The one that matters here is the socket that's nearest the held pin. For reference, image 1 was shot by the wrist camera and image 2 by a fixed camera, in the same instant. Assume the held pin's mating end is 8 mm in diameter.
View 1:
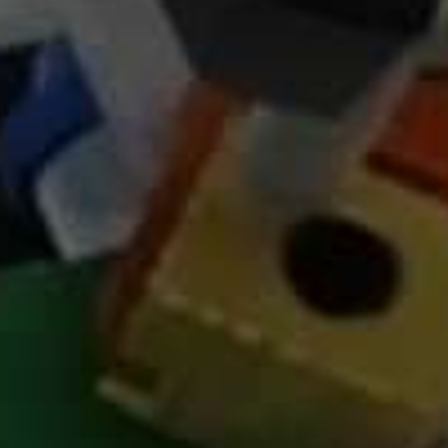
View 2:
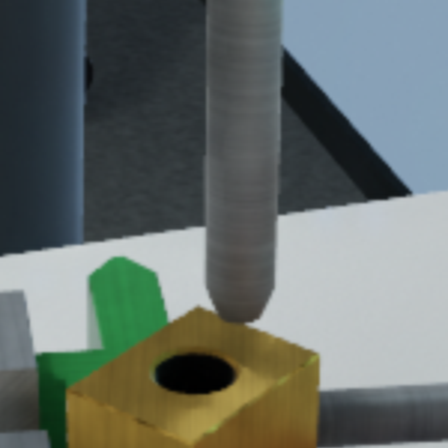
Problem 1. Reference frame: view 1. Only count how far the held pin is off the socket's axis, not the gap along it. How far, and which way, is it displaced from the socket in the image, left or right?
6.8 mm left
